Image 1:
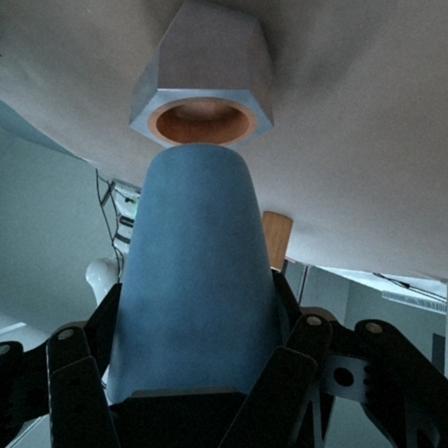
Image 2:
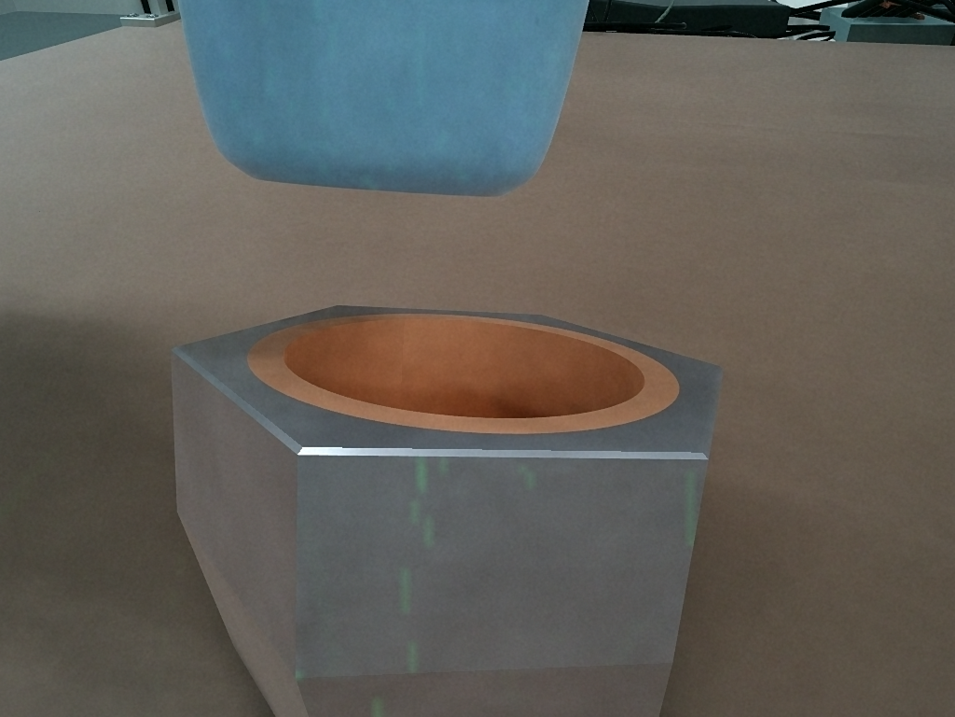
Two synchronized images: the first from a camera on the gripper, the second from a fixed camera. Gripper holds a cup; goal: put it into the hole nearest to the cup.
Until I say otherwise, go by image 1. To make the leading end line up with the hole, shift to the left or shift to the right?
right

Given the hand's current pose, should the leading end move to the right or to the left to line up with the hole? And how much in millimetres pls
right, 3.3 mm

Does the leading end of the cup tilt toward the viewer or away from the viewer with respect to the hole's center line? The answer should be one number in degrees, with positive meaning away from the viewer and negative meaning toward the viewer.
0

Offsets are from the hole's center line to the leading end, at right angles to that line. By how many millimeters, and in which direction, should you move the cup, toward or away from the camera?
17.4 mm away from the camera

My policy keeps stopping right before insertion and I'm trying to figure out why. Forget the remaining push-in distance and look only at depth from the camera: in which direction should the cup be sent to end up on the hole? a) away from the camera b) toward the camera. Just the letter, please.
a

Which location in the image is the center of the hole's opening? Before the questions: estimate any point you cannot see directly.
(203, 127)

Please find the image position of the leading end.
(198, 157)

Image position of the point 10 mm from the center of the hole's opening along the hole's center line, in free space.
(203, 140)

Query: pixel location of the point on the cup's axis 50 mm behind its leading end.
(198, 244)

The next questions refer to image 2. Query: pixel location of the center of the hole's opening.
(465, 356)

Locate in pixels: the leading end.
(381, 187)

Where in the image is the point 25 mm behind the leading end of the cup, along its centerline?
(386, 36)

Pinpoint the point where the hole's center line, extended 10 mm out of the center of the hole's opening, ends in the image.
(469, 304)

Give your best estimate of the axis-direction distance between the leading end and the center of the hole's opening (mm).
29.5 mm

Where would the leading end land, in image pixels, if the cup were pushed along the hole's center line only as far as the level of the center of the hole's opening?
(374, 346)

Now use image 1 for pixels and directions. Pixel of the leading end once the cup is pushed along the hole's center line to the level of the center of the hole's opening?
(198, 115)
